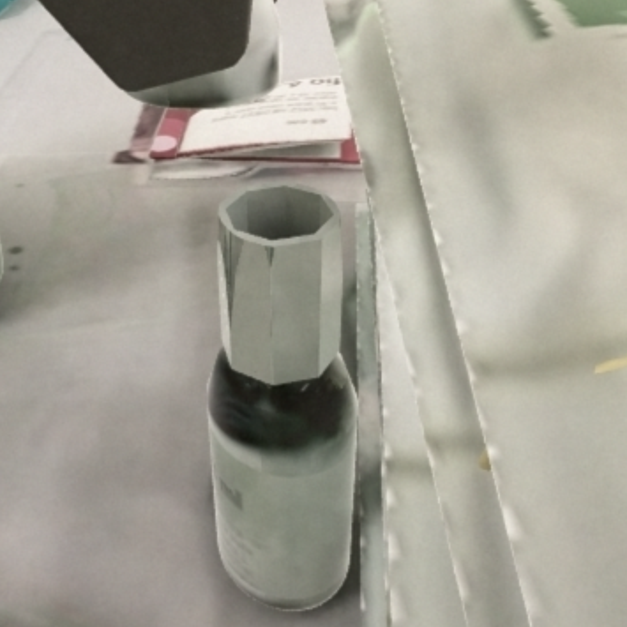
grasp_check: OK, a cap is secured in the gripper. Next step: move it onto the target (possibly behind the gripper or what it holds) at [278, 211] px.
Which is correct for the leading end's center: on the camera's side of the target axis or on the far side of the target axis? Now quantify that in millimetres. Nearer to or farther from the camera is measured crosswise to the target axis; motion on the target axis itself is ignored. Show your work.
Leading end at (199,81), target at (278,211)
Gap along the axis ≈ 18.6 mm
Pushed straight on, it lands at (207,210)
Its miss has a component of 3.5 px away from the camera
Scale that way ≈ 3.66 px/mm
Offset = 3.5 / 3.66 = 1.0 mm
Final answer: 1.0 mm to the far side
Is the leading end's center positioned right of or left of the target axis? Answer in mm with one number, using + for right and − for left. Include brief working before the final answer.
Leading end at (199,81), target at (278,211)
Gap along the axis ≈ 18.6 mm
Pushed straight on, it lands at (207,210)
Its miss has a component of 70.7 px left
Scale that way ≈ 7.39 px/mm
Offset = 70.7 / 7.39 = 9.6 mm
Final answer: -9.6
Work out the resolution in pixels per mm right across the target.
7.5
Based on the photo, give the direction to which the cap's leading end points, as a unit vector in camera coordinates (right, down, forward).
[0.06, 0.87, 0.49]
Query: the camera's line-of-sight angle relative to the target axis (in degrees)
60
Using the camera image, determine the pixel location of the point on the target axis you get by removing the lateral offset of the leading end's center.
(276,79)
